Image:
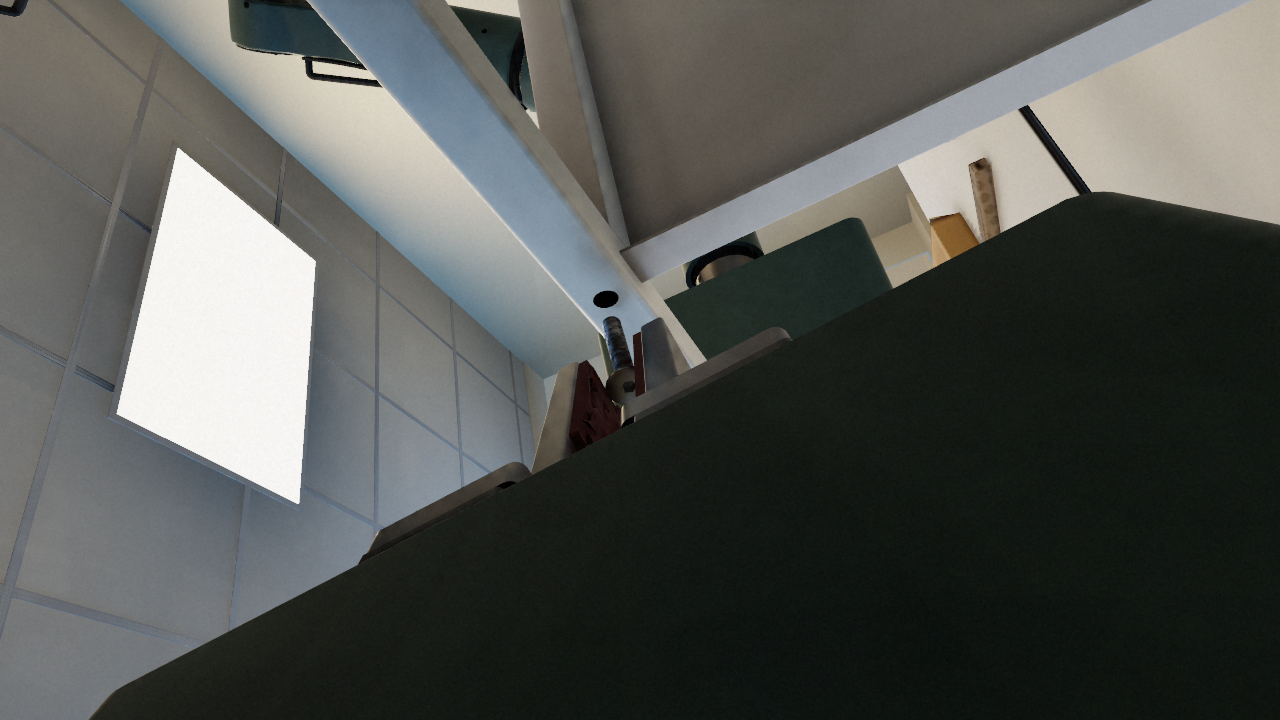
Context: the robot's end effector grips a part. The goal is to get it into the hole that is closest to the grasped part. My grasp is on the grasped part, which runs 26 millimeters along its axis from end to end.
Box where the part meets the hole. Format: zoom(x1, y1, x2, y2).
zoom(480, 240, 690, 450)
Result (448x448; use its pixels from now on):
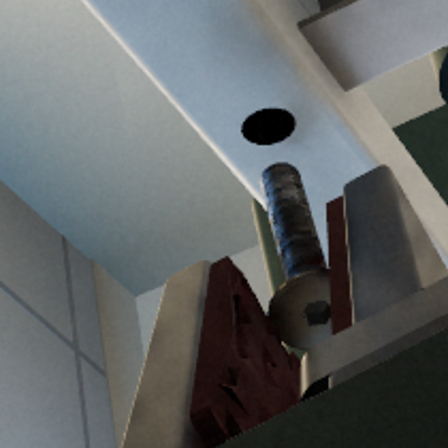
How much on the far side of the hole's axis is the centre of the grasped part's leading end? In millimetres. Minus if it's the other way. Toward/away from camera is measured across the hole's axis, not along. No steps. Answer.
3.9
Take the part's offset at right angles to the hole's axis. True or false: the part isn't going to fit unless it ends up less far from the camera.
True
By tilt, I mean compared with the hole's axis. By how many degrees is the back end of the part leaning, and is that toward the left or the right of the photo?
2.3°, toward the right.
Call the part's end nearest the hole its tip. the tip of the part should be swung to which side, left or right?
right
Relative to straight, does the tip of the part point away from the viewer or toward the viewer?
away
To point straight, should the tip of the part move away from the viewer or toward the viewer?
toward
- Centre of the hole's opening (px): (268, 126)
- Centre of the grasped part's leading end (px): (279, 177)
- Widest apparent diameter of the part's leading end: 41 px
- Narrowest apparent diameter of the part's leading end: 34 px
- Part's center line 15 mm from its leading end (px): (300, 252)
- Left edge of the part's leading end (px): (258, 181)
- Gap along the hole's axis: 4.5 mm
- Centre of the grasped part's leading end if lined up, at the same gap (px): (274, 155)
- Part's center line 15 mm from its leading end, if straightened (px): (300, 279)
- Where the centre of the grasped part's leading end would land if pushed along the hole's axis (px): (273, 147)
